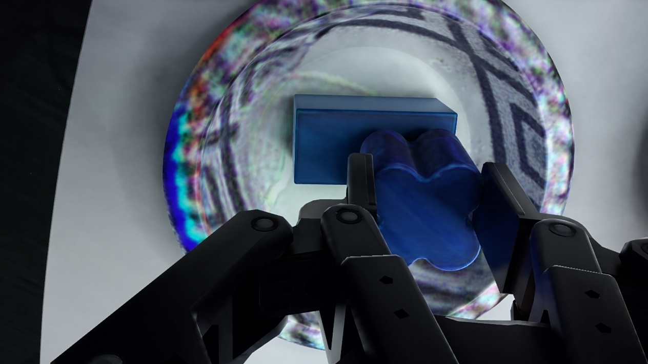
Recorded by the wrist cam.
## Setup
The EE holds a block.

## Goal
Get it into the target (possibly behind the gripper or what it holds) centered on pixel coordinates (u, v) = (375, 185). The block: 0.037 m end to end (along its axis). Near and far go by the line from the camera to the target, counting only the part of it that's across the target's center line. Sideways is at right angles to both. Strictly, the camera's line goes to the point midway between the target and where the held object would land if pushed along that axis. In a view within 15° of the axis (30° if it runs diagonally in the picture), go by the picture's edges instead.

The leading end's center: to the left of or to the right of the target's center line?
right

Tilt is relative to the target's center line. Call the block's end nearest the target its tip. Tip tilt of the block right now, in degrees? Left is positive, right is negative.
-6.2°

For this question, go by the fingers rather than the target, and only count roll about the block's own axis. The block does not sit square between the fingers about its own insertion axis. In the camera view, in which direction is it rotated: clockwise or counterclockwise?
Counterclockwise

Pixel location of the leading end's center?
(409, 176)

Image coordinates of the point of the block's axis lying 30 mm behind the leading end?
(420, 211)

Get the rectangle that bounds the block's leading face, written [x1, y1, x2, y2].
[359, 127, 462, 222]

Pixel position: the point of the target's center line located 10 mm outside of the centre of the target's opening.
(380, 195)

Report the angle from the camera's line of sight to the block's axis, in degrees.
22.7°

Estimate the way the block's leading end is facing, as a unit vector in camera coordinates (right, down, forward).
[0.03, -0.38, 0.92]

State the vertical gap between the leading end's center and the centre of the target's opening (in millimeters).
2.7 mm

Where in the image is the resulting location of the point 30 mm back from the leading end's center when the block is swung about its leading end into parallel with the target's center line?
(430, 208)

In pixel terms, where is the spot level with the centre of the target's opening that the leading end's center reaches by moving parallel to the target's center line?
(407, 174)
